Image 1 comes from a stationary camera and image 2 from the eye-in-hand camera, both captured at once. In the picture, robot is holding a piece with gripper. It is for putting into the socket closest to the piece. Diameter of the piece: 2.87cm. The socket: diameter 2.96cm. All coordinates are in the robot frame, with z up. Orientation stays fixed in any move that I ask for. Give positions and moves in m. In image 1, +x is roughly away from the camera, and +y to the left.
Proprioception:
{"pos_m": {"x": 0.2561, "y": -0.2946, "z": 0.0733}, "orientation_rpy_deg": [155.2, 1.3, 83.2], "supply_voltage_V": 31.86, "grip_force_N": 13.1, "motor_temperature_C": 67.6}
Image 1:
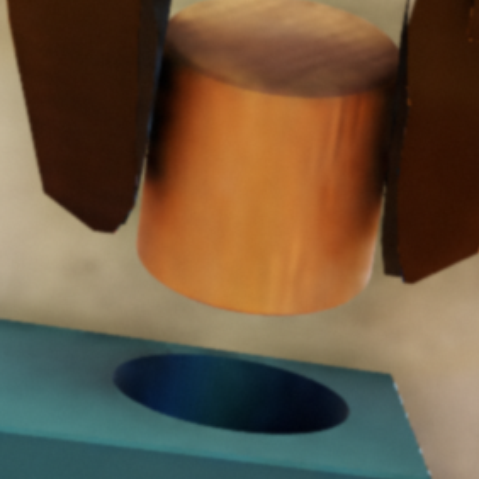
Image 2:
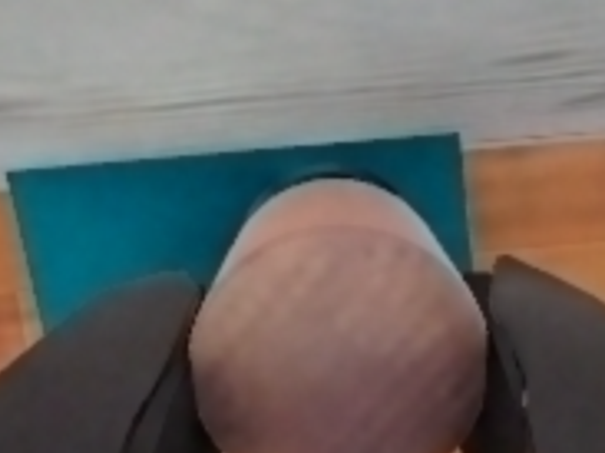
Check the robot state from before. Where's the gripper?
{"x": 0.2561, "y": -0.2946, "z": 0.0733}
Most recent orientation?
[155.2, 1.3, 83.2]
